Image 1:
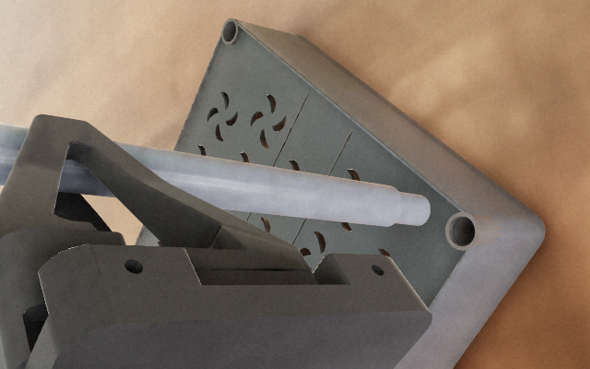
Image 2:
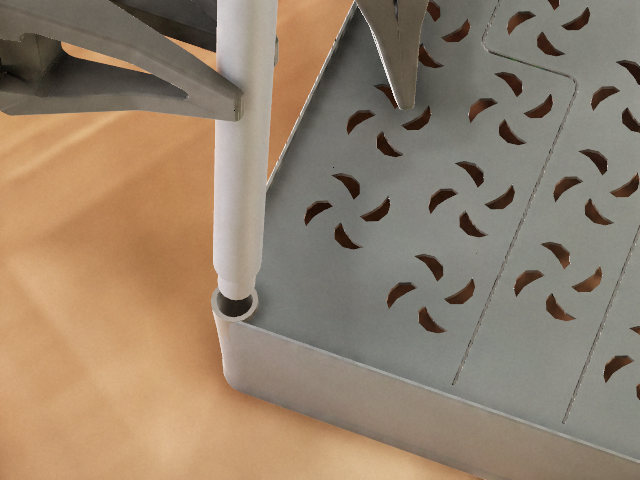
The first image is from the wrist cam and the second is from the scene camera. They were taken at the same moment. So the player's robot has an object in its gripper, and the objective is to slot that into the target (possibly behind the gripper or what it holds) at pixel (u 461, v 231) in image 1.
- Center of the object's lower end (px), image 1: (418, 210)
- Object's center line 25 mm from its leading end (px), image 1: (374, 204)
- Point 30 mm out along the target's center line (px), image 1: (420, 231)
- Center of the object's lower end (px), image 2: (236, 283)
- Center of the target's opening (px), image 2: (234, 300)
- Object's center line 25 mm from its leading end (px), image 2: (237, 252)
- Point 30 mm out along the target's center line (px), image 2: (225, 261)
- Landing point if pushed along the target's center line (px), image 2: (244, 320)
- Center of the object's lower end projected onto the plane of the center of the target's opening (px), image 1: (458, 211)
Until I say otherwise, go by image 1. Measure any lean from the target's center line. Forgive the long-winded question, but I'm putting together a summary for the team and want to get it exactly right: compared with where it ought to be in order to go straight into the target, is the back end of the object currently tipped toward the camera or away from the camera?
Away
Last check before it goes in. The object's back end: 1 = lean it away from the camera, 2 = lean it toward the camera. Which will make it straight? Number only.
2
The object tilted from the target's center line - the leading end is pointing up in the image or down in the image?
Down
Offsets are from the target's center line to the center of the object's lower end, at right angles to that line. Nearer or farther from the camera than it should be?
farther
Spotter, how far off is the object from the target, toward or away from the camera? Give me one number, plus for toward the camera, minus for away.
-1.7 mm
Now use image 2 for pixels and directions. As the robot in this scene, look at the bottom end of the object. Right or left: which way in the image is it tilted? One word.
left
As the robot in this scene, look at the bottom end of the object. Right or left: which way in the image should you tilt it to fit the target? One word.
right
